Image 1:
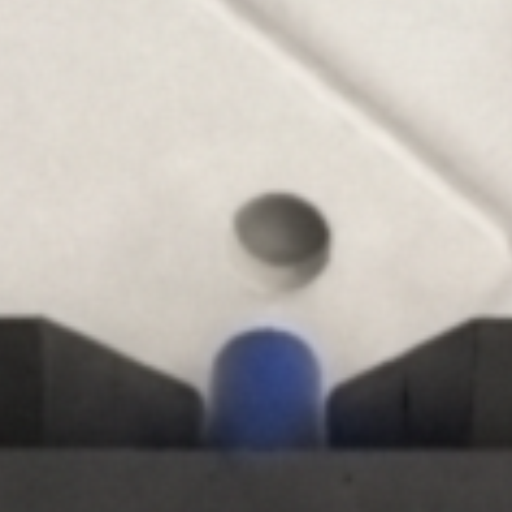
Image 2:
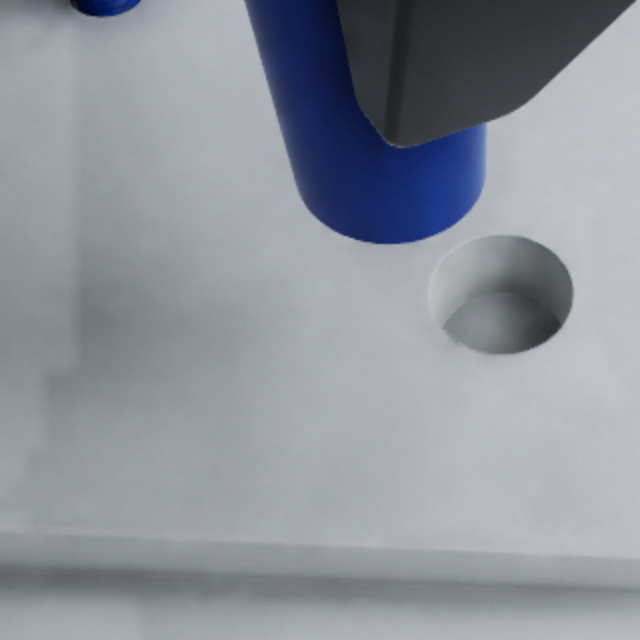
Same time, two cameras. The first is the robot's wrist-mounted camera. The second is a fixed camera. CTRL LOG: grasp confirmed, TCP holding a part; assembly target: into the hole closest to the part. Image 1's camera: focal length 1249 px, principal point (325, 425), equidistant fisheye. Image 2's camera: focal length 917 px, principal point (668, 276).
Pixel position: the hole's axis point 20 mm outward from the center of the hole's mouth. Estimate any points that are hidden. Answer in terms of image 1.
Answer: (269, 283)
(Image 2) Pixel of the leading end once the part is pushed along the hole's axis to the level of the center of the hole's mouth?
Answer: (420, 337)
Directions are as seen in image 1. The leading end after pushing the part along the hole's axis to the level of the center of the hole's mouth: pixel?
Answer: (278, 307)
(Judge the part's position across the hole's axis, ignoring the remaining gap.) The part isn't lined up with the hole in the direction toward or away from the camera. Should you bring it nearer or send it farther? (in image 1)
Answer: Nearer
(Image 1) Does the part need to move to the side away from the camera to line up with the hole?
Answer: No
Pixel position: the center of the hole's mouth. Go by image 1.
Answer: (277, 243)
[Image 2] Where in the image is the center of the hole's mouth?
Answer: (502, 291)
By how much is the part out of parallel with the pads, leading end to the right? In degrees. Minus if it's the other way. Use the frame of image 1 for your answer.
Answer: 0
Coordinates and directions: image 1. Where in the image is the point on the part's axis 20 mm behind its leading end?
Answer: (264, 441)
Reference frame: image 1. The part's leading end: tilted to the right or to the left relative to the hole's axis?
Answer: Left
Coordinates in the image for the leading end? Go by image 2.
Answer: (392, 169)
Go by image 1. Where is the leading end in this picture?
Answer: (266, 379)
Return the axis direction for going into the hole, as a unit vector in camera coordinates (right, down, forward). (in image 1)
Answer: [0.03, -0.43, 0.90]
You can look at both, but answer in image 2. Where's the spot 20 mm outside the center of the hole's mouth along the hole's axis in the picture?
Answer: (500, 187)
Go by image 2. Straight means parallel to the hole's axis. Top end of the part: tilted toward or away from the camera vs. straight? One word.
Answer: toward
